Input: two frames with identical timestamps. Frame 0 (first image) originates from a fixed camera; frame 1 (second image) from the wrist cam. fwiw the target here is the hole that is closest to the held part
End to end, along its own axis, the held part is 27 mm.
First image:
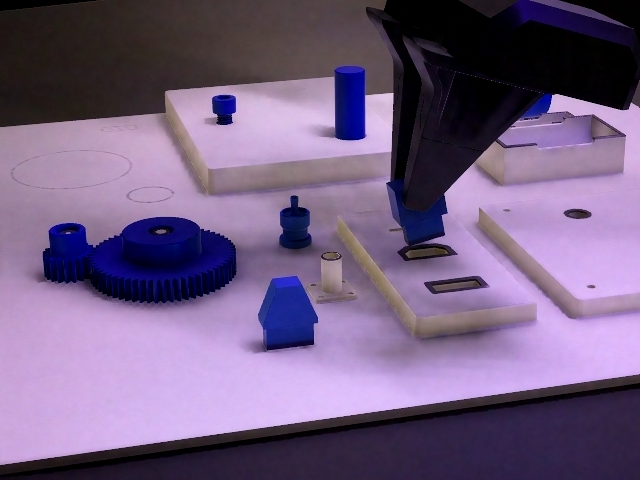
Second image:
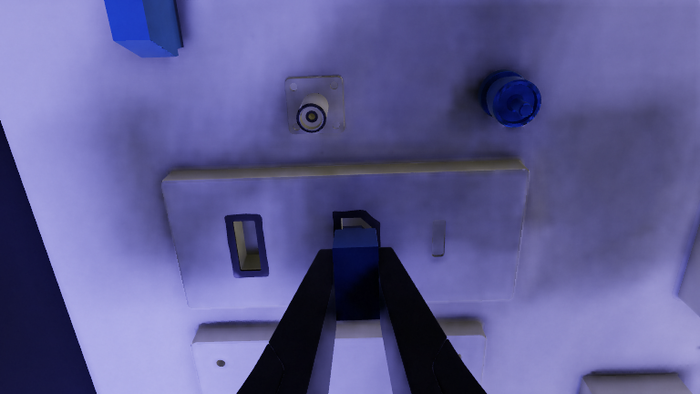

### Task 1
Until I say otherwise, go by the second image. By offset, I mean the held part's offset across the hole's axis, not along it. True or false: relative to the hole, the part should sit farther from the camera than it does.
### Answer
True

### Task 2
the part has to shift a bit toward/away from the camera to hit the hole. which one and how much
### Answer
away, 0.8 mm

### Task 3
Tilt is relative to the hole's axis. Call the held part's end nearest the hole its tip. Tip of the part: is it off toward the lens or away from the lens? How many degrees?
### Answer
Away from the lens, 11°

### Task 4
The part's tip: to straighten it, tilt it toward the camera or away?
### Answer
Toward, by 11°.

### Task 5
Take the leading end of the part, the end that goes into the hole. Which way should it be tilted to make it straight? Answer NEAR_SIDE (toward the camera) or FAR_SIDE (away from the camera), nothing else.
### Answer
NEAR_SIDE
